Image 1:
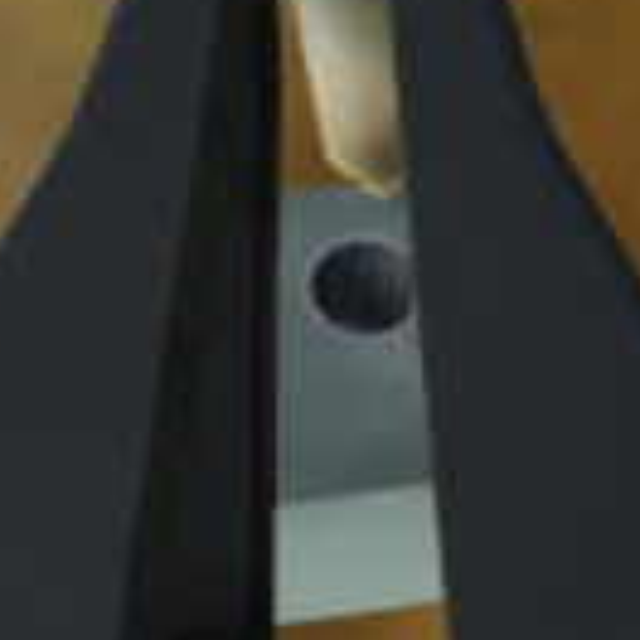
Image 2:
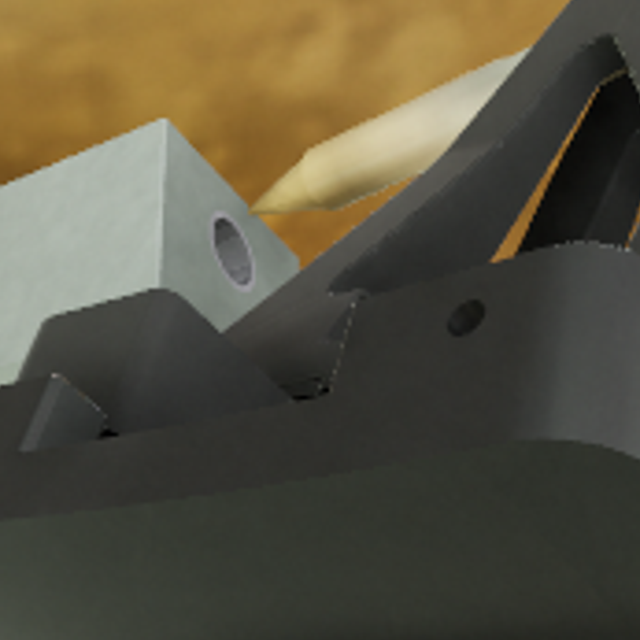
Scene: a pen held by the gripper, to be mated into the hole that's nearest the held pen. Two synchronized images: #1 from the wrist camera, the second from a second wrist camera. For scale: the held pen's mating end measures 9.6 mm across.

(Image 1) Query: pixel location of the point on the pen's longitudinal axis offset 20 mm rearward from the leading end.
(370, 105)
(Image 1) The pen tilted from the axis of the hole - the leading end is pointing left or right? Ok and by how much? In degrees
right, 6 deg
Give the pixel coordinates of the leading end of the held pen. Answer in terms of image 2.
(250, 212)
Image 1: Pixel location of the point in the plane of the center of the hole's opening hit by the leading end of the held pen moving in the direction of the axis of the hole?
(385, 199)
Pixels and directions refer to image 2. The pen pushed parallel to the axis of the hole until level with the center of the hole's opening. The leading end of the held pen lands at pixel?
(245, 214)
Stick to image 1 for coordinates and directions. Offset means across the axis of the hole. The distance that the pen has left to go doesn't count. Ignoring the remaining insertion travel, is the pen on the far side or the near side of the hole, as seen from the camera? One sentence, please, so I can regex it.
It is on the far side.
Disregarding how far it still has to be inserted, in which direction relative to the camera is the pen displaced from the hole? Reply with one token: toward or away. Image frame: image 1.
away
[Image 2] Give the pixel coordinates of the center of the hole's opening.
(232, 251)
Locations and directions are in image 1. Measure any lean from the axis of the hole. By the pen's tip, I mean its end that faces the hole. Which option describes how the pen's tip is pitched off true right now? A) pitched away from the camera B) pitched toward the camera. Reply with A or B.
A
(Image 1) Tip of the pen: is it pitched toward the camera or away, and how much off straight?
Away, 6°
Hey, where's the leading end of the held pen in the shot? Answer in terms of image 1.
(385, 195)
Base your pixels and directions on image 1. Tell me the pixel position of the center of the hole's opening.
(366, 287)
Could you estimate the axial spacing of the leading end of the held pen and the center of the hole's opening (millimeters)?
1 mm
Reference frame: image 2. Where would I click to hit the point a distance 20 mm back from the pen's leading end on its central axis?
(361, 162)
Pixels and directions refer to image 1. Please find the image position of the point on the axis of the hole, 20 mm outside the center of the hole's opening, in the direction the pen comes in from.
(375, 185)
